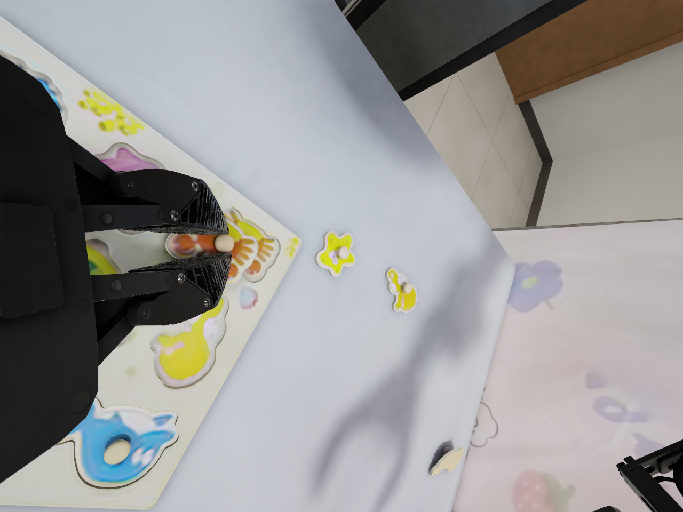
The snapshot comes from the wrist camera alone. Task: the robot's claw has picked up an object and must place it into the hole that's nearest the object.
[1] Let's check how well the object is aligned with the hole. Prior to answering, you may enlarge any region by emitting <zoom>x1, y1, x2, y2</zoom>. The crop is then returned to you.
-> <zoom>10, 70, 330, 390</zoom>
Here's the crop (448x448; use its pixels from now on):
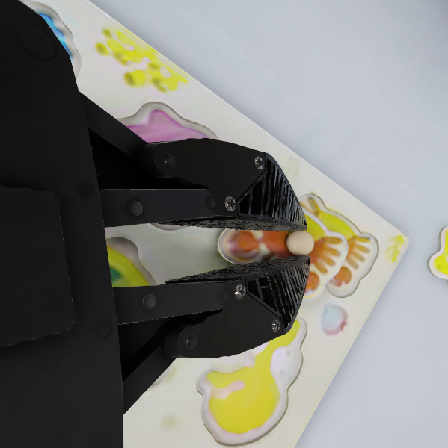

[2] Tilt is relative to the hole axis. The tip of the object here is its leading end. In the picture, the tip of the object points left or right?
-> left

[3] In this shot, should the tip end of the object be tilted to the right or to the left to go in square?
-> It should be tilted to the right.
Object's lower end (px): [288, 245]
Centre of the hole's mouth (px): [327, 248]
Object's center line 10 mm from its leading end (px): [295, 245]
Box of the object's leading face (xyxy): [217, 185, 345, 300]
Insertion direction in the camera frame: [-0.60, -0.02, 0.80]
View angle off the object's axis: 19°
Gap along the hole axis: 12 mm
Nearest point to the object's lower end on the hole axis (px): [334, 247]
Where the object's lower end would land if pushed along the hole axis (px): [283, 246]
